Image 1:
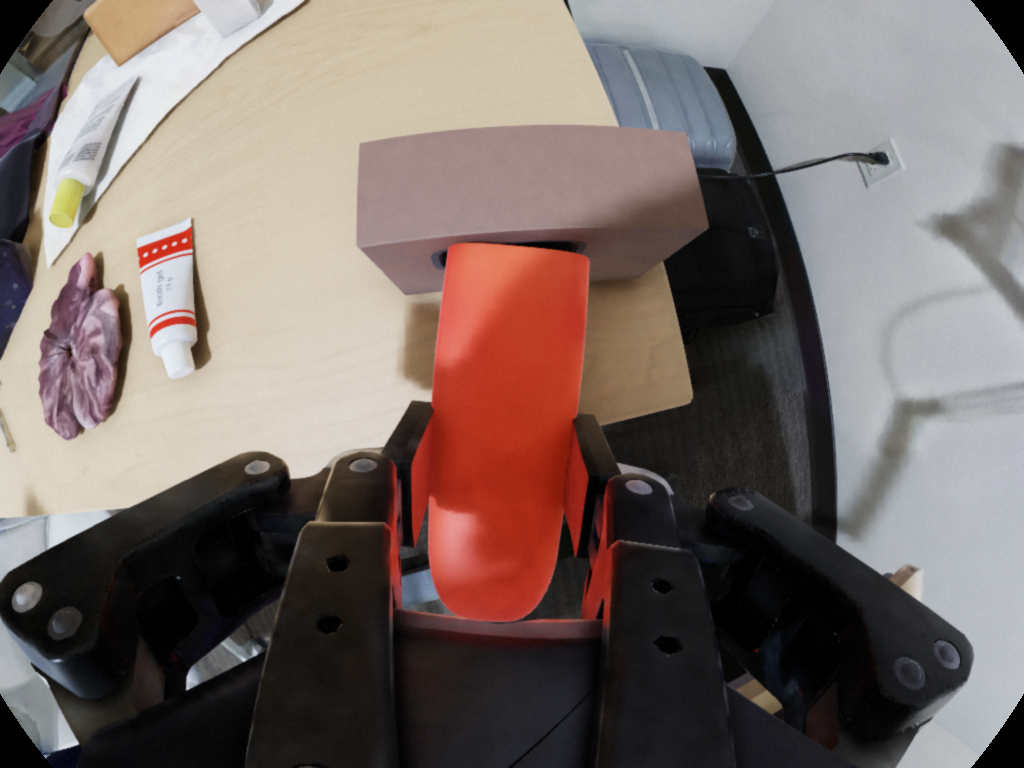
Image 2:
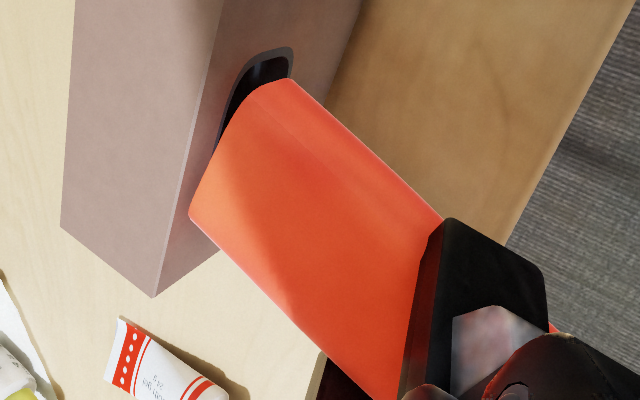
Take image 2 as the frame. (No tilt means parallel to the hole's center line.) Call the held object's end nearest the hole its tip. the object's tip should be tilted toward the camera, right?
no
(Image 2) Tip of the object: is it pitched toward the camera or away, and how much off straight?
Toward, 4°
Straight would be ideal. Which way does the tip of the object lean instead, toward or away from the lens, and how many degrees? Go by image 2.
Toward the lens, 4°
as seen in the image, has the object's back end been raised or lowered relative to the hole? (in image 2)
it's been lowered.
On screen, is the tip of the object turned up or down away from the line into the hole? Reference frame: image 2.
up
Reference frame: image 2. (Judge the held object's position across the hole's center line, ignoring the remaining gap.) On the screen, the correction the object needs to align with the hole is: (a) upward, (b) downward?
(a) upward
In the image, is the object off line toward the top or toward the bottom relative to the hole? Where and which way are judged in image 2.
Toward the bottom
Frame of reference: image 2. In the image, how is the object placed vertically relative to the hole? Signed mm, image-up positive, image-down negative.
-3.2 mm
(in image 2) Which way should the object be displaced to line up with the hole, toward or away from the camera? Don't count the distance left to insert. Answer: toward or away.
away
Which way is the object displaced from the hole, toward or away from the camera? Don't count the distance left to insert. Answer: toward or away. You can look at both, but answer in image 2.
toward
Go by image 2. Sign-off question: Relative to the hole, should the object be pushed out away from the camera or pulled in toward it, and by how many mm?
Out away from the camera, 8.3 mm
